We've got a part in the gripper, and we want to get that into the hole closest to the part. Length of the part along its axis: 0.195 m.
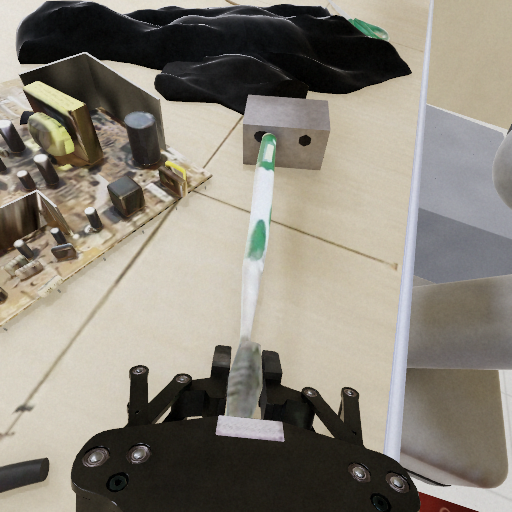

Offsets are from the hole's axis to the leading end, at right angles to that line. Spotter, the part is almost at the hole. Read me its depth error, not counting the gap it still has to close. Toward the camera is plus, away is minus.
+2.0 mm
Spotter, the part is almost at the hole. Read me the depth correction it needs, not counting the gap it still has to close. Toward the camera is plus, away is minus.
-2.0 mm
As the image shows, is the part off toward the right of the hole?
Yes
